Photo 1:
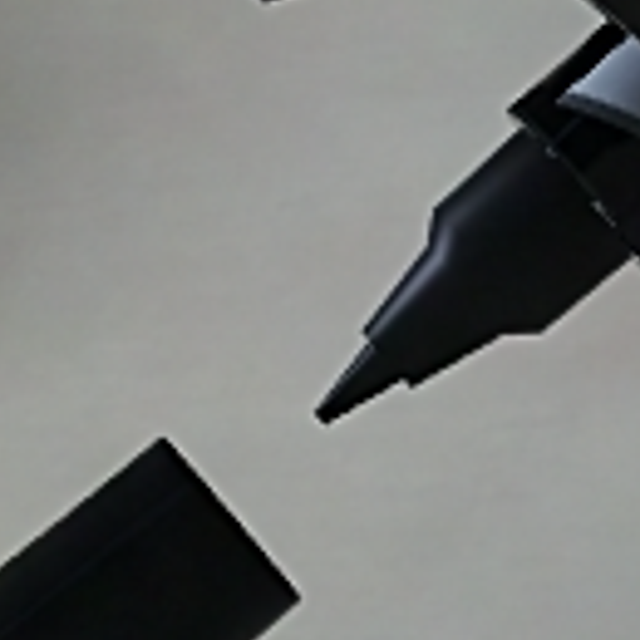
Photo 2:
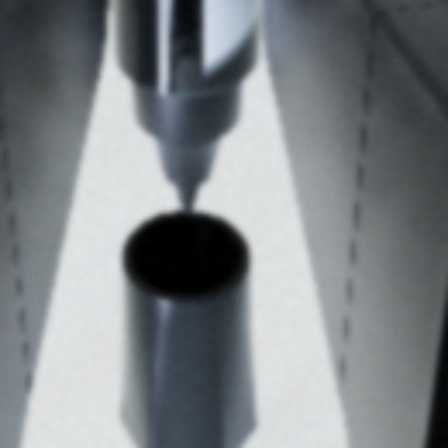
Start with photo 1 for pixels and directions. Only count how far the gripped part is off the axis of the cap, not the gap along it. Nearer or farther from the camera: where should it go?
farther

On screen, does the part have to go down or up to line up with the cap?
Down

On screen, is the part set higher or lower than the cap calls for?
higher
